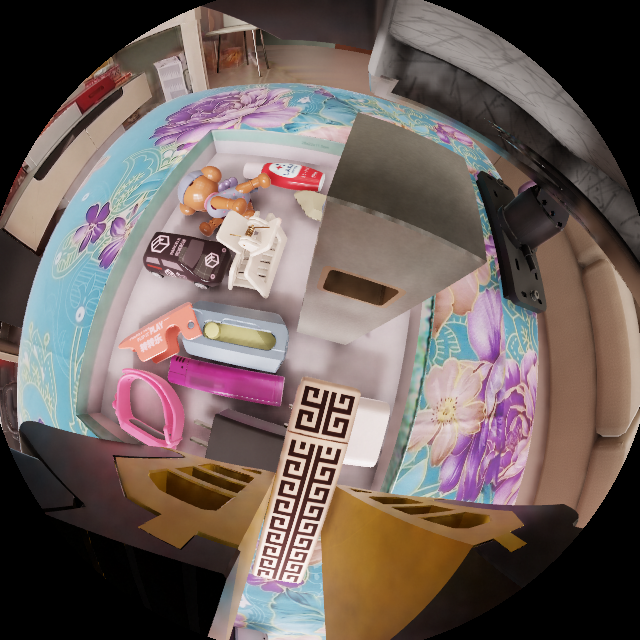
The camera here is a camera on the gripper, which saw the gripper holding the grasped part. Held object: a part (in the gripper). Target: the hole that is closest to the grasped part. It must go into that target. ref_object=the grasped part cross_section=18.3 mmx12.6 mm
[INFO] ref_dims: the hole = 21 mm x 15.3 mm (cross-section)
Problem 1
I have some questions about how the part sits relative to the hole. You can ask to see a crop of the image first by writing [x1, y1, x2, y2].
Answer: [190, 260, 560, 630]
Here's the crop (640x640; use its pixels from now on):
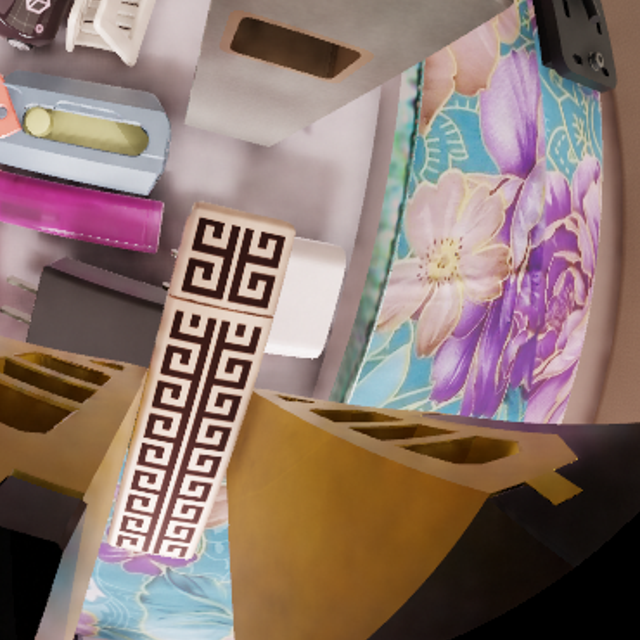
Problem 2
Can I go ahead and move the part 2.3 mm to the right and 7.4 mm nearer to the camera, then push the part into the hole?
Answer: No. Turn the part 2.7 degrees clockwise, as seen from its tail end. Then make that move, and slide it straight in.
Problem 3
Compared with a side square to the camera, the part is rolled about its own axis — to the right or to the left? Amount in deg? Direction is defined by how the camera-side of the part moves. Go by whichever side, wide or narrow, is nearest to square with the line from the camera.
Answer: Right, 7.9 degrees
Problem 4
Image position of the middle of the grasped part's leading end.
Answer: [243, 211]
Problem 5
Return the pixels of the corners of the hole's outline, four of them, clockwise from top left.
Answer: [242, 15], [364, 53], [330, 80], [228, 50]
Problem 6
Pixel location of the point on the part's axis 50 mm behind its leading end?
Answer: [179, 447]
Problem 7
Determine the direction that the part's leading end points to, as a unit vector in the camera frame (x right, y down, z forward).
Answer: [0.24, -0.94, 0.25]
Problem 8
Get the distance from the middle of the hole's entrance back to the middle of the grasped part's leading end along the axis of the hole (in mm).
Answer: 28.5 mm
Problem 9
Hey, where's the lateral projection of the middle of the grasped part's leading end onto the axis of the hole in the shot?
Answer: [256, 213]
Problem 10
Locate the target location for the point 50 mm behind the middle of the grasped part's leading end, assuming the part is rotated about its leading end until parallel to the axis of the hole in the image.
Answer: [179, 448]
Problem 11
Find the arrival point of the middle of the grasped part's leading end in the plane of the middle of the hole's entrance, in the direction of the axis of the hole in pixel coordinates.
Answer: [276, 64]
